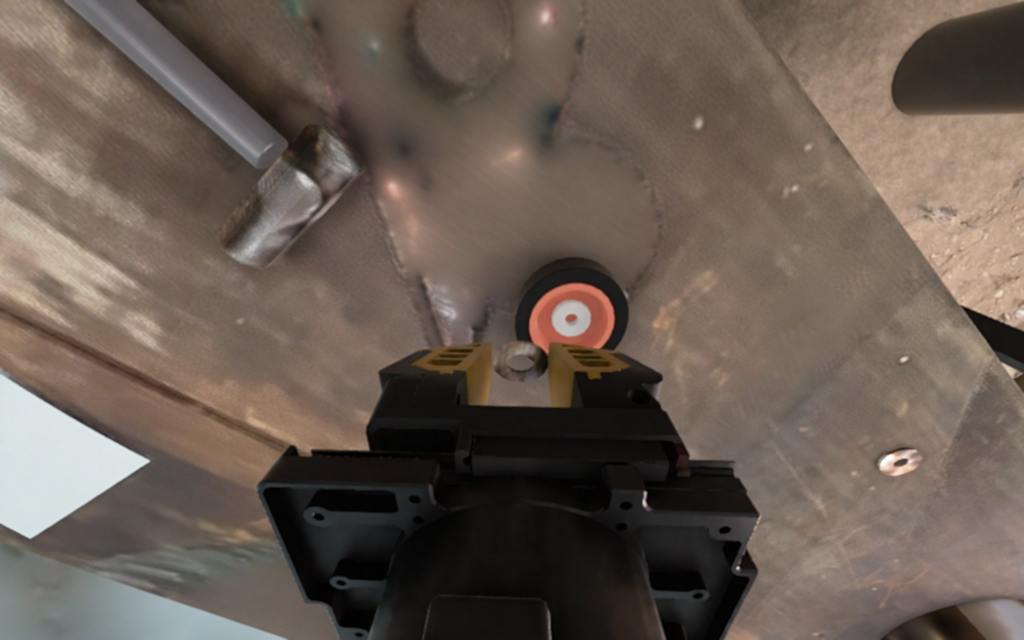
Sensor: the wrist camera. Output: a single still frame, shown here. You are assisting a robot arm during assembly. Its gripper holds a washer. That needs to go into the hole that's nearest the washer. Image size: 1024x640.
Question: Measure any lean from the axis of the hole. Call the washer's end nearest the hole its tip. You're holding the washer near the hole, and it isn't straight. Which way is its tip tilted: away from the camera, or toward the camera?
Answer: toward
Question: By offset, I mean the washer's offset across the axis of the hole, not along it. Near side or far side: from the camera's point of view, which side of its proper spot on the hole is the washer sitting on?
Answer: Near side
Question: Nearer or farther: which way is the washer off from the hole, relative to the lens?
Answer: Nearer
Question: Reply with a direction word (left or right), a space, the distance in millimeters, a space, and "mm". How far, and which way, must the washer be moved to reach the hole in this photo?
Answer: right 29 mm
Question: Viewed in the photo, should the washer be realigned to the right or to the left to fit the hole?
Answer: Right
